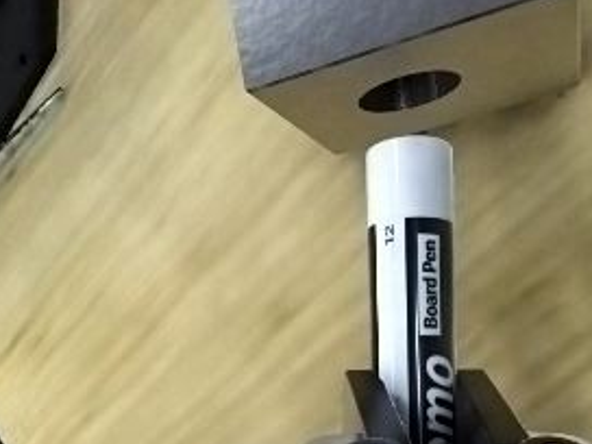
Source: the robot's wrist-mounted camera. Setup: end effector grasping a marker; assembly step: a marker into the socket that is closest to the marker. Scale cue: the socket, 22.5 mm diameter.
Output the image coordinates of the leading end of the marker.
(408, 150)
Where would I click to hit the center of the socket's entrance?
(409, 92)
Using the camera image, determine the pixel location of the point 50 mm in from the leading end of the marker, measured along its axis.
(413, 383)
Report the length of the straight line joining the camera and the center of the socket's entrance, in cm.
18.8 cm
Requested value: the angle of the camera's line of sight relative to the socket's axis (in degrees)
72 degrees
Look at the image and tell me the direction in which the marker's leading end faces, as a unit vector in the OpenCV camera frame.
[0.00, -1.00, 0.10]
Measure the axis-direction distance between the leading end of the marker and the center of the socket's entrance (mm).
13 mm
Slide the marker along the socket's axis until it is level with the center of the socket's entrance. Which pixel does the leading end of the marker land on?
(397, 89)
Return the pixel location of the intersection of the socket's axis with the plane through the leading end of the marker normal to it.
(420, 152)
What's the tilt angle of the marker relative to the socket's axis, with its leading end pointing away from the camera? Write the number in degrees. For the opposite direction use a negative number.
7
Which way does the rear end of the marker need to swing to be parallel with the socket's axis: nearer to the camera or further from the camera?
further
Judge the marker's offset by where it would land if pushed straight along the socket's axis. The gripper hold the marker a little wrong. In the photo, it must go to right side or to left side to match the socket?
Right side
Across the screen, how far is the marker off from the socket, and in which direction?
2 mm to the left
